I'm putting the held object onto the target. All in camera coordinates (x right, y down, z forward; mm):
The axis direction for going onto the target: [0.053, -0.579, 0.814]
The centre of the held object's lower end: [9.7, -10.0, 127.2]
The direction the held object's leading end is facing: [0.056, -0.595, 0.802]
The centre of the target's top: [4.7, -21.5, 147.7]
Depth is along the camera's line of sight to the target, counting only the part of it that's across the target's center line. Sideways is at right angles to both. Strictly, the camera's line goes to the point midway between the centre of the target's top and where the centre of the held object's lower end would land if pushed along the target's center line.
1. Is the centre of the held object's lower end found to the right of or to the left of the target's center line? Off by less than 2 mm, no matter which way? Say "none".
Right
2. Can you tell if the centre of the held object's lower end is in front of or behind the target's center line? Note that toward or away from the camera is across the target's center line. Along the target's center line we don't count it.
In front
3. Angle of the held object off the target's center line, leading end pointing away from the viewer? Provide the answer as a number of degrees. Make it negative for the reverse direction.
-1
